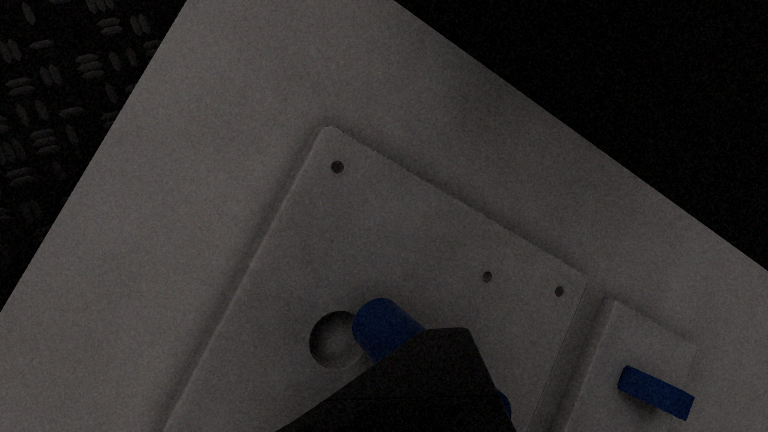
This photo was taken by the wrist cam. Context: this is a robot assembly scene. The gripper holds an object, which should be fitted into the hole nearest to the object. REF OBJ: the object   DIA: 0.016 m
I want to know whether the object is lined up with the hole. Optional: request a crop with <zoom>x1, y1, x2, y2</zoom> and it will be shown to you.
<zoom>290, 192, 530, 432</zoom>
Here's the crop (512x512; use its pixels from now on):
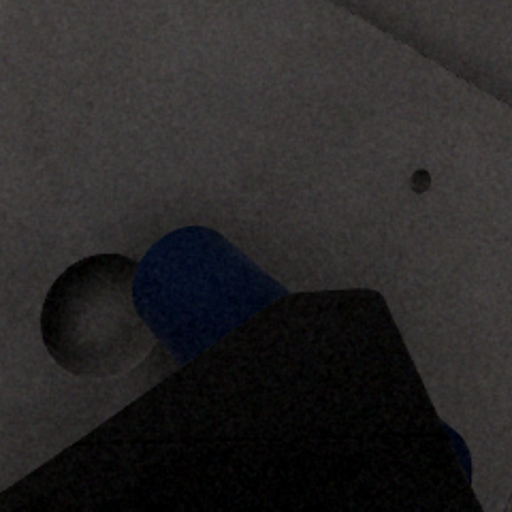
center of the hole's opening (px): (104, 316)
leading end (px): (184, 279)
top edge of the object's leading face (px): (189, 224)
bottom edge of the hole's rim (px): (104, 378)
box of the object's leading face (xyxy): [130, 224, 235, 332]
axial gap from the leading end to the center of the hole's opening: 0.3 cm
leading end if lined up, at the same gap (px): (109, 324)
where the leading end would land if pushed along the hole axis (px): (177, 272)
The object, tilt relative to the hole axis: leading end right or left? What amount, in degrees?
left, 7°
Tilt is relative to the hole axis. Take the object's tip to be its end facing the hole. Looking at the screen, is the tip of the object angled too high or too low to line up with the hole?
Too high
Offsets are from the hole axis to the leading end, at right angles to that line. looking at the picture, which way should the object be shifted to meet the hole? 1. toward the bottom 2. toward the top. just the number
1
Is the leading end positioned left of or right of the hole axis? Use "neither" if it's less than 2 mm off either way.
right
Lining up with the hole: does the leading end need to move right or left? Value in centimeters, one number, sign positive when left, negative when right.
1.1
